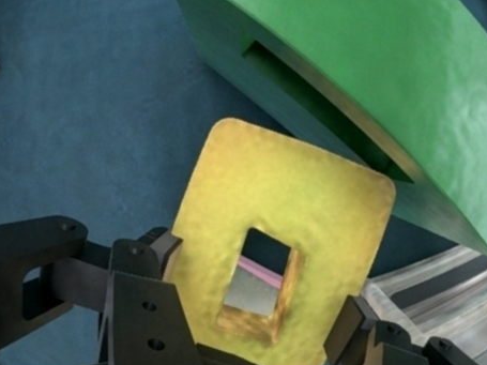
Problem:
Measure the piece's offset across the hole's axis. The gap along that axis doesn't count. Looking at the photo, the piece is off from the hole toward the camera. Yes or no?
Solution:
No
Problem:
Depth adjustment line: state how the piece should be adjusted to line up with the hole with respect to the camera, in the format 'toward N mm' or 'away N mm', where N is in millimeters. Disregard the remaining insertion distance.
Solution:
toward 15.1 mm
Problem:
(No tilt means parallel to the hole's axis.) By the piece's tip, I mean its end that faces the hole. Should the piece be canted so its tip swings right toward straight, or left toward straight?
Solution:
Right
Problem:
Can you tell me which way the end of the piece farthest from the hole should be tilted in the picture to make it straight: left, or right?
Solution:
Left
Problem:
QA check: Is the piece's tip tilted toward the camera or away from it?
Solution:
The tip is tilted 2.1° away from the camera.
